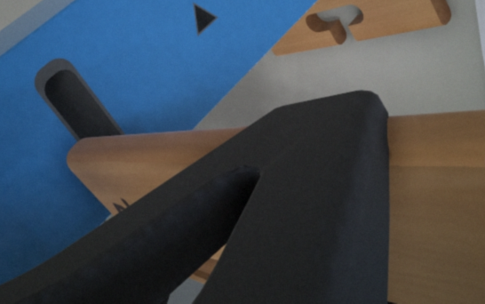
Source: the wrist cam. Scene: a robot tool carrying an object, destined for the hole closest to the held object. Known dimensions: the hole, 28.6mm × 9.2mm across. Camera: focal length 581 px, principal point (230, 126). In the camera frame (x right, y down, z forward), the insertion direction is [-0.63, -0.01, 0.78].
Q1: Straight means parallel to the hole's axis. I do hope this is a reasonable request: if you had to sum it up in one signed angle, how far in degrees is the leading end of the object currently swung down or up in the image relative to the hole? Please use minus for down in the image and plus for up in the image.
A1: -3°
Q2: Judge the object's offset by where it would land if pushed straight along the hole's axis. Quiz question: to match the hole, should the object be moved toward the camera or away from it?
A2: Away from it
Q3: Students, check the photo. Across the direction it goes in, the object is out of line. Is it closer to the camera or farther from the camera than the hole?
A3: Closer
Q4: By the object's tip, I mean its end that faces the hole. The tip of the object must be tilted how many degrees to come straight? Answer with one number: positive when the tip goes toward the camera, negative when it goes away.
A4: +3°
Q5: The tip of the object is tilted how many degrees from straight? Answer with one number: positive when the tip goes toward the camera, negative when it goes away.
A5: -3°
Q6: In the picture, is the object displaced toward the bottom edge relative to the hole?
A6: Yes
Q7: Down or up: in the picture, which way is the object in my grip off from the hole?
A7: down
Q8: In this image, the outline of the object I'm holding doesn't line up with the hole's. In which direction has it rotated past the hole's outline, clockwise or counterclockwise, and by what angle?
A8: Counterclockwise, 2°.
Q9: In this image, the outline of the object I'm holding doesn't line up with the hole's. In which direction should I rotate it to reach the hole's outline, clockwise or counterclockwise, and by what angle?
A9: Clockwise, 2°.
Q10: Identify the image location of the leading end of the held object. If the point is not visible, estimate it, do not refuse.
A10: (116, 190)
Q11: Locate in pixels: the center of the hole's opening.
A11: (89, 121)
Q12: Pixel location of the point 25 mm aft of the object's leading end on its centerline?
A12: (175, 197)
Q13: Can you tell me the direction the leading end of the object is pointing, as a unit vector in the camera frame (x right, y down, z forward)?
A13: [-0.60, 0.04, 0.80]
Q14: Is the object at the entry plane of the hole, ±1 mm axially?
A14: No
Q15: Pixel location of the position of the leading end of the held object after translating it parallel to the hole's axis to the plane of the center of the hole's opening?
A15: (78, 183)
